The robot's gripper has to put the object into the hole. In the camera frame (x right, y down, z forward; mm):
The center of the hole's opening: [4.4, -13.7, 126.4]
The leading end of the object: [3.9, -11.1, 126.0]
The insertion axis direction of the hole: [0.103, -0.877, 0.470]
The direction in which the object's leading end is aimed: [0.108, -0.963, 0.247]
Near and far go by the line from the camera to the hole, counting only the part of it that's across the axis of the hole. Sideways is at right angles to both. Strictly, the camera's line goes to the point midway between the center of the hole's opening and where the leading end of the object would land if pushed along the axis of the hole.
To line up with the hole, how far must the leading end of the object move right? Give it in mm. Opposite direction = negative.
0.2

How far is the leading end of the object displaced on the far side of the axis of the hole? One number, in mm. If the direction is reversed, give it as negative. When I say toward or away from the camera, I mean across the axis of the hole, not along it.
0.8

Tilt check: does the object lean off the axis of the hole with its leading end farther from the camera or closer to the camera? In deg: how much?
14° closer

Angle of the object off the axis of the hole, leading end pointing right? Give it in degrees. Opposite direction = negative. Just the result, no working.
0
